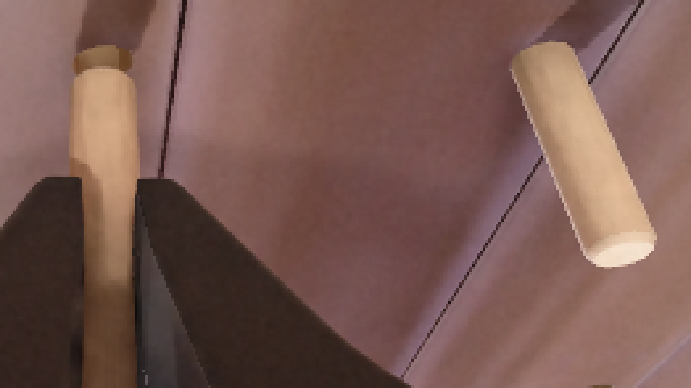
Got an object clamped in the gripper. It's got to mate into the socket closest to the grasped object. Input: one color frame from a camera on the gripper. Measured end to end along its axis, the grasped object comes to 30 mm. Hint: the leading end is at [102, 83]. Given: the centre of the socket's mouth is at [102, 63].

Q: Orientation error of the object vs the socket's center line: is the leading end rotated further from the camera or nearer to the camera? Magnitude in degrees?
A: Further, 4°
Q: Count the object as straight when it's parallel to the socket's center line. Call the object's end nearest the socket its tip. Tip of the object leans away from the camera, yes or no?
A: Yes
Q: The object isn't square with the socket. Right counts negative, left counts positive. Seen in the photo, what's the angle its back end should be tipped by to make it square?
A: -6°
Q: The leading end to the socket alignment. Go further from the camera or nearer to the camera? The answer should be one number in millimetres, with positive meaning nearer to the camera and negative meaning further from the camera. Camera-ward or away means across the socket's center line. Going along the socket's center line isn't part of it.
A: -0.6
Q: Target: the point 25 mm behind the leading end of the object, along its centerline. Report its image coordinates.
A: [106, 366]
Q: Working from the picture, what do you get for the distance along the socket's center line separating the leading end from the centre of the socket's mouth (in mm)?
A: 2.4 mm
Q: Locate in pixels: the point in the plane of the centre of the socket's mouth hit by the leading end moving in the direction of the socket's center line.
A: [99, 59]
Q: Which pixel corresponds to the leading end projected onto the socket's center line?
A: [105, 86]
